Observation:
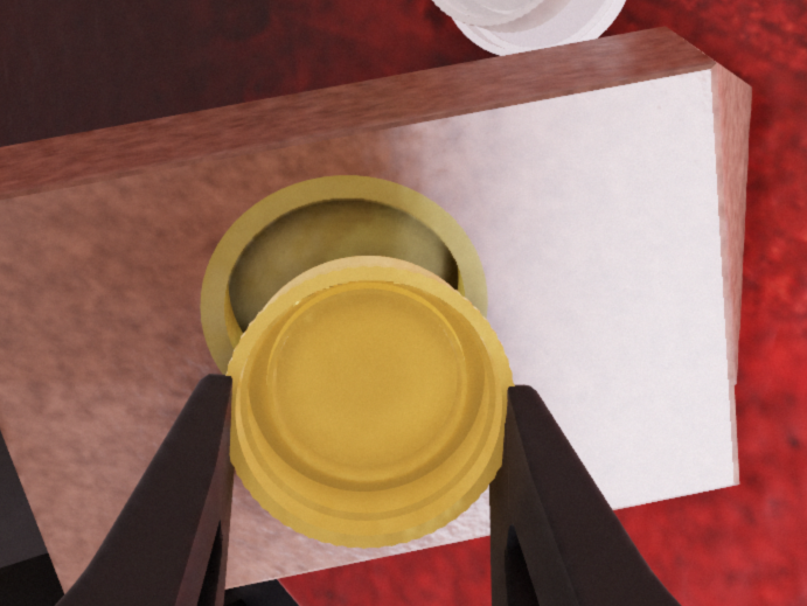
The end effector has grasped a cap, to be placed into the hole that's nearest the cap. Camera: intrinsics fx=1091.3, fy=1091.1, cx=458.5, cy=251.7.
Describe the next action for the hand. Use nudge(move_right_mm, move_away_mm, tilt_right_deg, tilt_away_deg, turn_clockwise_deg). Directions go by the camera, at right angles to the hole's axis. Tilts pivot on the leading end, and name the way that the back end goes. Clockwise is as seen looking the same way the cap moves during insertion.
nudge(-2.0, 0.0, 0, 14, 0)
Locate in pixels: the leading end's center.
(367, 376)
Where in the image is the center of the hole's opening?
(346, 310)
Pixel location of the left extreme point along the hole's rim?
(224, 319)
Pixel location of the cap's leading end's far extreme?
(375, 493)
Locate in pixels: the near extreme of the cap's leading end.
(358, 254)
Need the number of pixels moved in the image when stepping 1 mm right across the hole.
7.5
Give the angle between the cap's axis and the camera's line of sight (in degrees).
17°
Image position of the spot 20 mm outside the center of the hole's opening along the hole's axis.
(351, 385)
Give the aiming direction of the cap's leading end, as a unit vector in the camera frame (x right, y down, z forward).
[-0.11, -0.17, 0.98]
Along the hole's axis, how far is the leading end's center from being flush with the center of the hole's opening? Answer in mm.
18.1 mm
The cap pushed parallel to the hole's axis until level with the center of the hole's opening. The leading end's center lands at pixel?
(361, 308)
